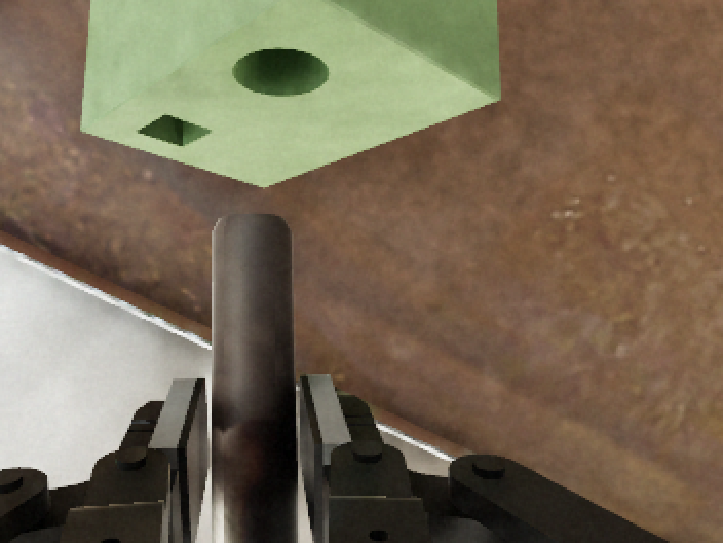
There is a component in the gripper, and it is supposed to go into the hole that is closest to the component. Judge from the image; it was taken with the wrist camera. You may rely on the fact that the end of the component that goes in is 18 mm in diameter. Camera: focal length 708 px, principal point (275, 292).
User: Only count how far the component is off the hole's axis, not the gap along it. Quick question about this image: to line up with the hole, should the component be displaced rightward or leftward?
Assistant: It should be displaced rightward.
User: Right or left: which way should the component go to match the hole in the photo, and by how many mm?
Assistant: Right, 5.5 mm
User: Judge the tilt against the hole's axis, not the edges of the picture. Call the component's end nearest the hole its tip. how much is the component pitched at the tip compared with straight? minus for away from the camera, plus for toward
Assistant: +5°
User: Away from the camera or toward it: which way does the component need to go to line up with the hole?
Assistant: toward
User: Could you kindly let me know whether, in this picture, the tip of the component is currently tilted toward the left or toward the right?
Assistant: The tip is tilted toward the left.
